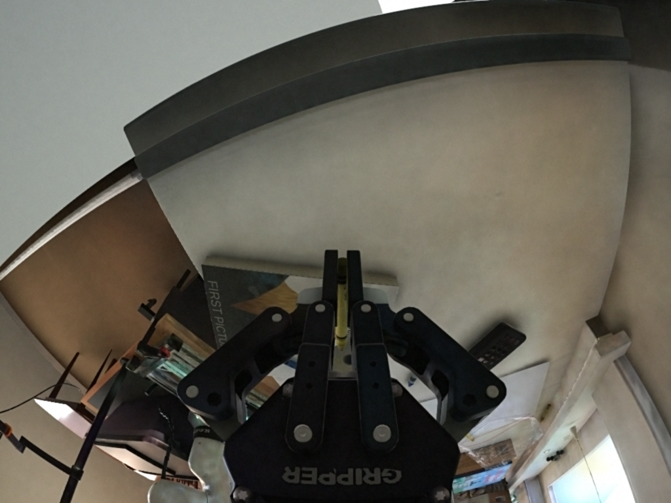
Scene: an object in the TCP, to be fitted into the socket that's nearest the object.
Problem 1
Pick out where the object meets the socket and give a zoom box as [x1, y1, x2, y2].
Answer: [290, 290, 390, 390]
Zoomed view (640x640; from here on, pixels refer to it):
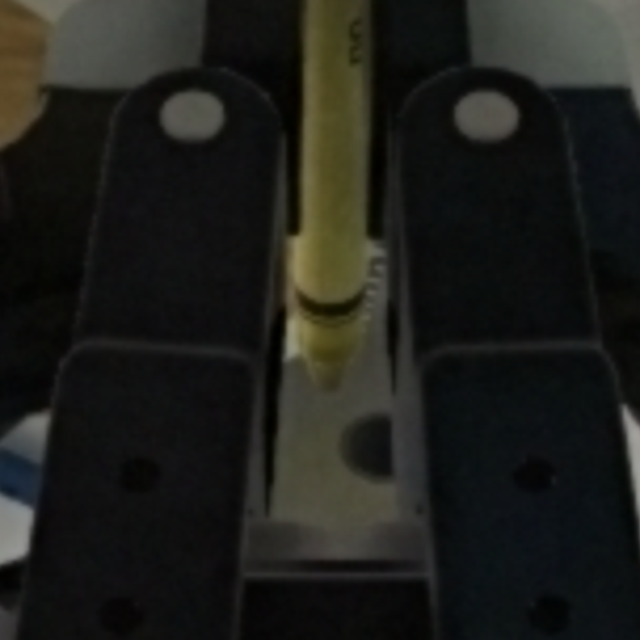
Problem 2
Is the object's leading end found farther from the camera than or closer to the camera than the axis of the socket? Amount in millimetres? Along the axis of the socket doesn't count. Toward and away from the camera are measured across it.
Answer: farther, 7 mm
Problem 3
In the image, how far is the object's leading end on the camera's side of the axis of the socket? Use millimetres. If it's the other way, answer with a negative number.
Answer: -7
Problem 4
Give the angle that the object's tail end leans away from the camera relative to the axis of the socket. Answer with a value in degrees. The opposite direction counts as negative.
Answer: -7
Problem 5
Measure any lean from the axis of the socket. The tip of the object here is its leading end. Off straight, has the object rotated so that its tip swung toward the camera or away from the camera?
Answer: Away from the camera
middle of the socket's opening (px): (384, 447)
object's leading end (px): (328, 385)
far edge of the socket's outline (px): (385, 418)
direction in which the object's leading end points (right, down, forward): [0.01, 0.77, 0.63]
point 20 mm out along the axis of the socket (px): (390, 339)
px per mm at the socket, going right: 8.5
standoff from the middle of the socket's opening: 3 mm
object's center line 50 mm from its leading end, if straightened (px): (334, 77)
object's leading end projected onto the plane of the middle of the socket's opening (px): (328, 400)
